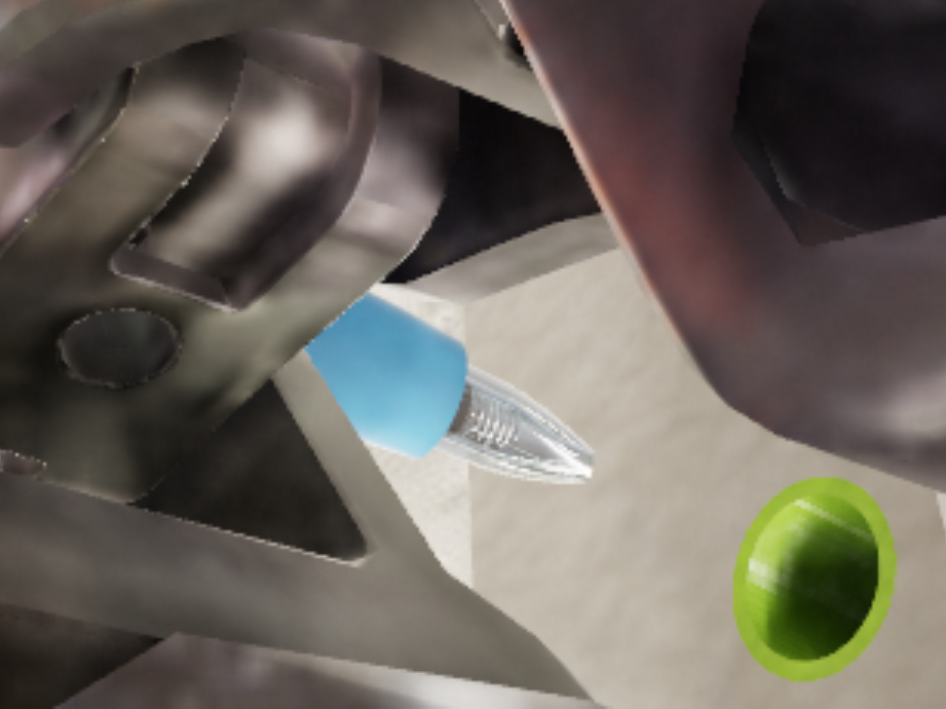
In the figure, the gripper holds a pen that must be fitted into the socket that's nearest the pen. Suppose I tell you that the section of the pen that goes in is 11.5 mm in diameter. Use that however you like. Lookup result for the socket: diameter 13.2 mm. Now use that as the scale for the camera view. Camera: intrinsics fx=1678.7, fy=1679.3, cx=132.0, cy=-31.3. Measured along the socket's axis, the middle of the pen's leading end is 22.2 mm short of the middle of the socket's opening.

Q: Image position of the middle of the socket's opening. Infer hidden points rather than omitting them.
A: x=810, y=576

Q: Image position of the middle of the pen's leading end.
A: x=584, y=466

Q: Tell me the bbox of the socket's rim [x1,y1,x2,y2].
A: [746, 494, 879, 661]

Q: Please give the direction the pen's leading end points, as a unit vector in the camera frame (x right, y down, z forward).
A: [0.89, 0.43, 0.15]

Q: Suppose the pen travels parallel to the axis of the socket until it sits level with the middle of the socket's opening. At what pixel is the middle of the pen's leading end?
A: x=794, y=569

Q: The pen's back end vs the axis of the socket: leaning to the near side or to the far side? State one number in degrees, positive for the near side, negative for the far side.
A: -9

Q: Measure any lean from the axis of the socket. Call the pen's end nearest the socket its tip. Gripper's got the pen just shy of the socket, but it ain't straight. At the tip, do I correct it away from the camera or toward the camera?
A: Away

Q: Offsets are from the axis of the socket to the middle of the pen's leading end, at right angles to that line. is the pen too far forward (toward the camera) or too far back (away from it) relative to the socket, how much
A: too far back, 1.7 mm

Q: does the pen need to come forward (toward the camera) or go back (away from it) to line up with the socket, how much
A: forward, 1.7 mm
